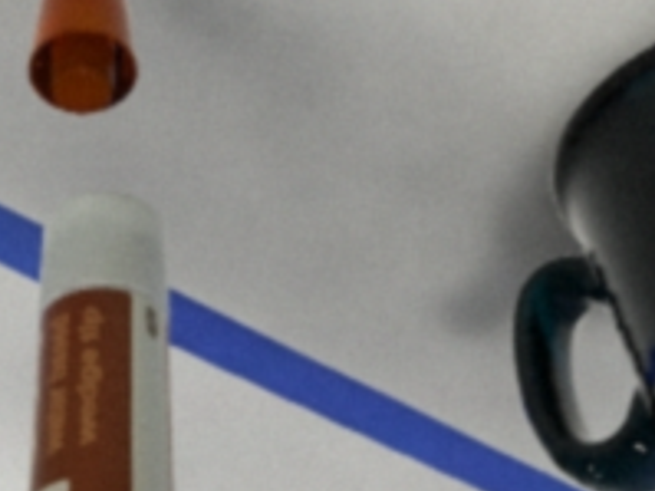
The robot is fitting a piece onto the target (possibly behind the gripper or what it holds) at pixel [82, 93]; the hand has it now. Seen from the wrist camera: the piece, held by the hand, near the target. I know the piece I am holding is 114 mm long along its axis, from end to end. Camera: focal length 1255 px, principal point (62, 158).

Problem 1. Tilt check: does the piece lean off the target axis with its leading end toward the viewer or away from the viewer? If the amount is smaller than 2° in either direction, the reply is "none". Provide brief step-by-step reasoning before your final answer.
Leading end at (104, 233)
30 mm back along its center line: (102, 409)
If it were straight, that would be at (104, 409)
The difference has a component of 0.4 px away from the viewer
At about 4.69 px/mm, that's 0.4 / 4.69 = 0.1 mm
Its tail end leans asin(0.1 / 30) = 0° that way
Answer: none

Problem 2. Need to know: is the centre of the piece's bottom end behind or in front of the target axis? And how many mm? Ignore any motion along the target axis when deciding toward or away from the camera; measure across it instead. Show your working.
Leading end at (104, 233), target at (82, 93)
Gap along the axis ≈ 33.0 mm
Pushed straight on, it lands at (104, 83)
Its miss has a component of 10.3 px toward the viewer
Scale that way ≈ 4.71 px/mm
Offset = 10.3 / 4.71 = 2.2 mm
Answer: in front, 2.2 mm
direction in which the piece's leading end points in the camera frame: [0.04, -0.69, 0.72]
